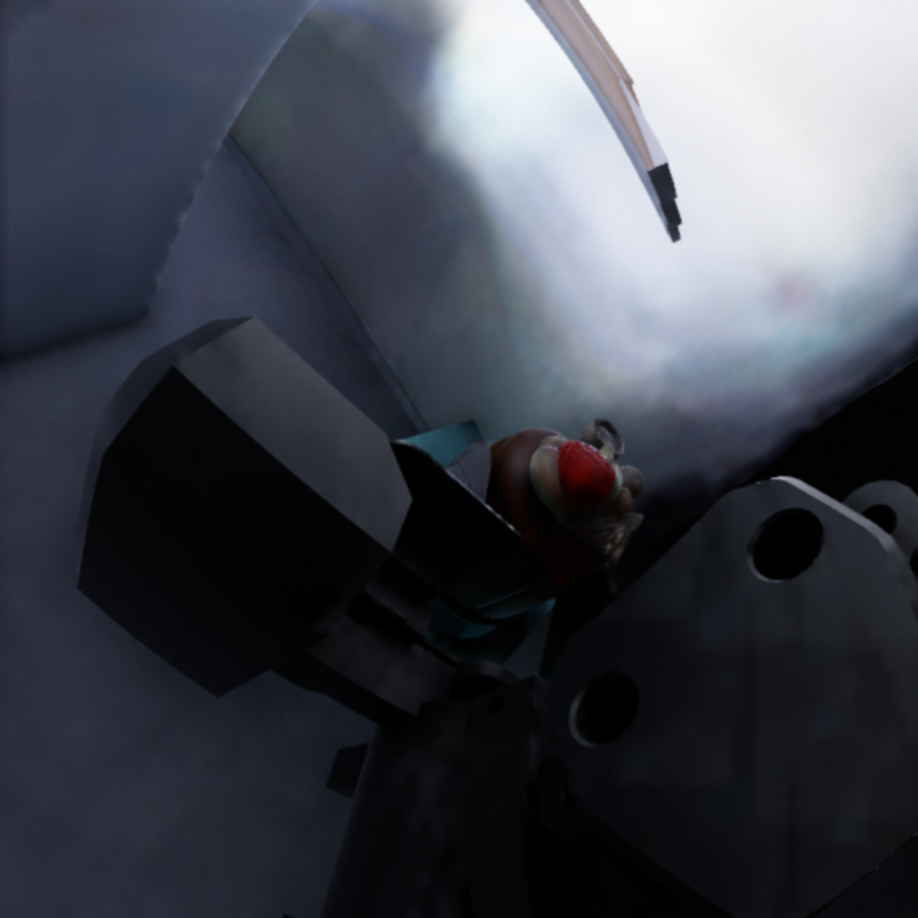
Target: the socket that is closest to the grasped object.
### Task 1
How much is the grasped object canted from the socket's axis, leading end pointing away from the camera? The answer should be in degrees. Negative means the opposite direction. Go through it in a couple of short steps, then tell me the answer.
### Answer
Leading end at (477, 544)
50 mm back along its center line: (583, 493)
If it were straight, that would be at (587, 490)
The difference has a component of 5.2 px towards the camera
At about 1.33 px/mm, that's 5.2 / 1.33 = 3.9 mm
Its tail end leans asin(3.9 / 50) = 4° that way, so its leading end points away from the camera
Answer: 4
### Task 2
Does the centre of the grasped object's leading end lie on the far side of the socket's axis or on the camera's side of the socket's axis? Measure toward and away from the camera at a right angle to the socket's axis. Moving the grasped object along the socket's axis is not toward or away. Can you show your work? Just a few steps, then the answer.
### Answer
Leading end at (477, 544), socket at (457, 551)
Gap along the axis ≈ 4.3 mm
Pushed straight in, it lands at (469, 547)
Its miss has a component of 12.3 px away from the camera
Scale that way ≈ 1.76 px/mm
Offset = 12.3 / 1.76 = 7.0 mm
Answer: far side
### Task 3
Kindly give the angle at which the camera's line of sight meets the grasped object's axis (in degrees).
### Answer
46
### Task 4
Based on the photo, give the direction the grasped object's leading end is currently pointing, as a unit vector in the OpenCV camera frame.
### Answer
[-0.63, 0.43, 0.65]
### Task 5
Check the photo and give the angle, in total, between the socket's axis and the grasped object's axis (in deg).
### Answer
5
